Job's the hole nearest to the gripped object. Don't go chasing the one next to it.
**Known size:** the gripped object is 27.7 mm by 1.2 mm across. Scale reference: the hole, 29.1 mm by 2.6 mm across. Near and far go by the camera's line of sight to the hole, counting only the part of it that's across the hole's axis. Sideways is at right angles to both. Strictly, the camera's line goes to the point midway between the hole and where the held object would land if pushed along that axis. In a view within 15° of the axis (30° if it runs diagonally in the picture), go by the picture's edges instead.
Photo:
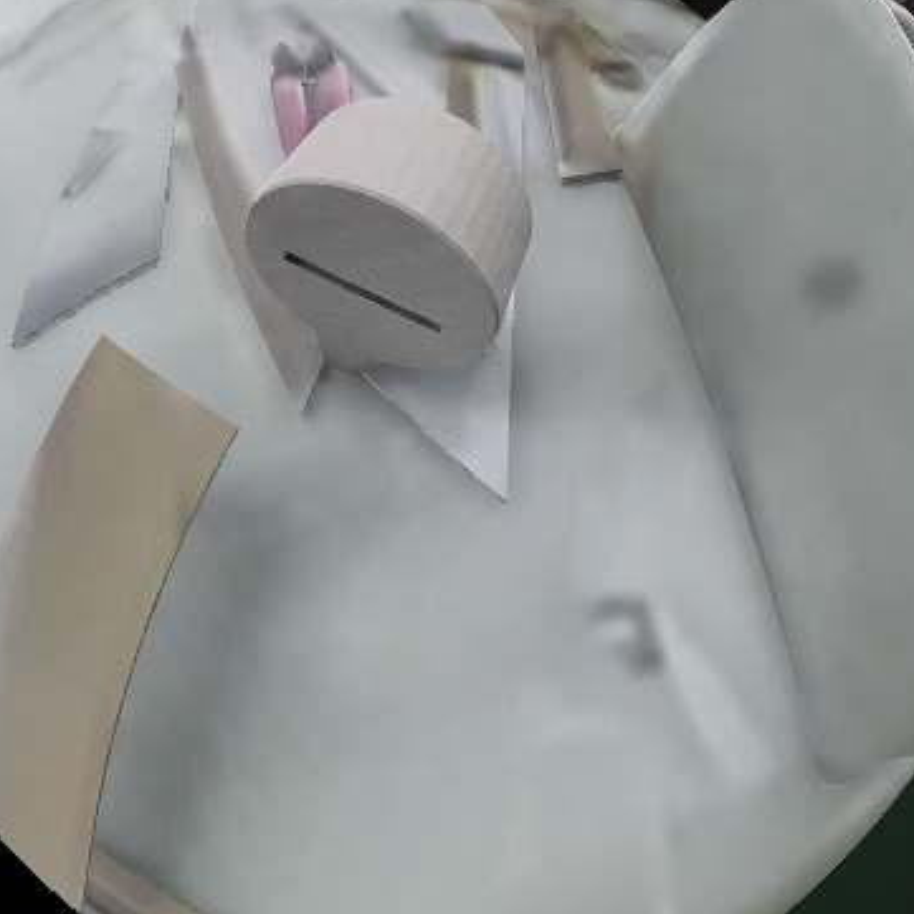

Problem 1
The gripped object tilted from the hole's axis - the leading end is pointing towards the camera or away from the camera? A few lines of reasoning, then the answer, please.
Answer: Leading end at (166, 376)
30 mm back along its center line: (79, 563)
If it were straight, that would be at (81, 570)
The difference has a component of 4.0 px away from the camera
At about 1.52 px/mm, that's 4.0 / 1.52 = 2.6 mm
Its tail end leans asin(2.6 / 30) = 5° that way, so its leading end points towards the camera
Answer: towards
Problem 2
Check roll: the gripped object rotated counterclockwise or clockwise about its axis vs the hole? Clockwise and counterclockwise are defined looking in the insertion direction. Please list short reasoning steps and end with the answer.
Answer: Across its leading end, its midline runs from (103, 335) to (242, 421)
Matched to the hole, that would run from (100, 332) to (244, 423)
So it's rolled about 5° counterclockwise
Answer: counterclockwise
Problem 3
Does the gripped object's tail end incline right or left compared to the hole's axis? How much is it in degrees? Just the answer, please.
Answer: left, 2°
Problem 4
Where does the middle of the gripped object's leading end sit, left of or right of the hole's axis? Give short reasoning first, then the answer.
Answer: Leading end at (166, 376), hole at (361, 292)
Gap along the axis ≈ 26.5 mm
Pushed straight in, it lands at (254, 237)
Its miss has a component of 120.8 px left
Scale that way ≈ 6.03 px/mm
Offset = 120.8 / 6.03 = 20.0 mm
Answer: left
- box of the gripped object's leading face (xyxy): [102, 333, 243, 422]
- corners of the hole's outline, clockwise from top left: (284, 250), (444, 327), (440, 333), (284, 259)
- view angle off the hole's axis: 60°
